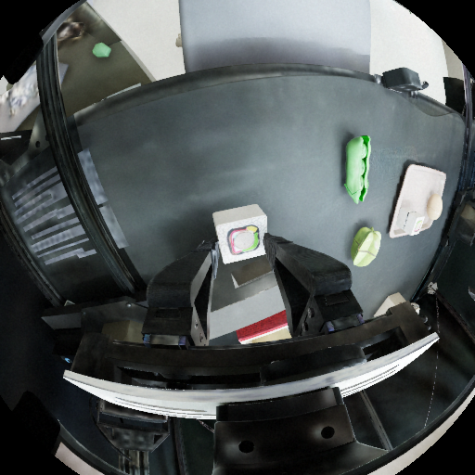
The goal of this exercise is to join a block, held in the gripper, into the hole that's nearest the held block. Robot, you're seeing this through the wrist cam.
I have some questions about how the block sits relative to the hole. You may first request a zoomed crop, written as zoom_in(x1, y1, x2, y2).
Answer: zoom_in(170, 170, 310, 310)
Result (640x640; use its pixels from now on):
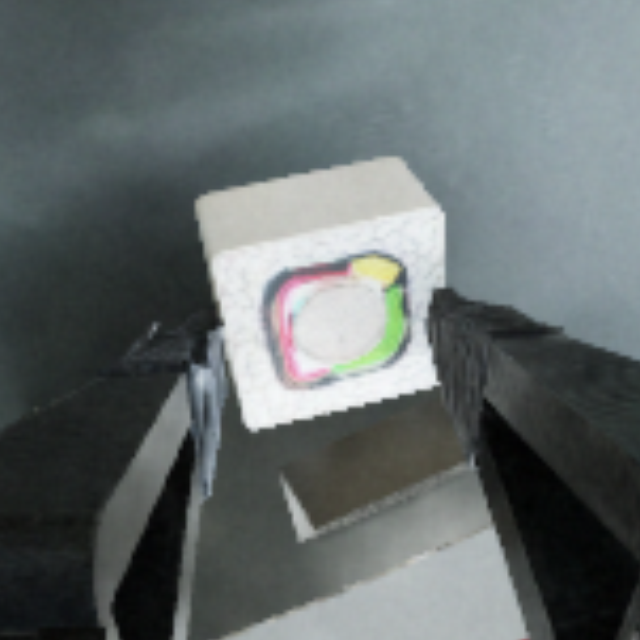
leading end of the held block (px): (334, 373)
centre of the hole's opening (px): (375, 465)
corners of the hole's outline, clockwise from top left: (277, 466), (444, 392), (484, 461), (300, 543)
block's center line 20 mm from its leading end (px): (324, 283)
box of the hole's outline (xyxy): [277, 392, 484, 543]
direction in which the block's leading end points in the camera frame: [0.10, 0.81, 0.57]
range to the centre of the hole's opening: 18.4 cm
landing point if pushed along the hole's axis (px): (376, 465)
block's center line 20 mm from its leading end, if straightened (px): (295, 290)
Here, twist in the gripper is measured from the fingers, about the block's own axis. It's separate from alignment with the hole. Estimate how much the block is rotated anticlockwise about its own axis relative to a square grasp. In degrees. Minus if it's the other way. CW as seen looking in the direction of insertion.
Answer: 10
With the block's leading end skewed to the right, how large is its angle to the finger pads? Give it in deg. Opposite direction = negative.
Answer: 4
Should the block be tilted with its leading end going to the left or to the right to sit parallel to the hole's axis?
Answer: right
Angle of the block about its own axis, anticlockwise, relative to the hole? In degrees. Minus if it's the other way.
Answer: 0
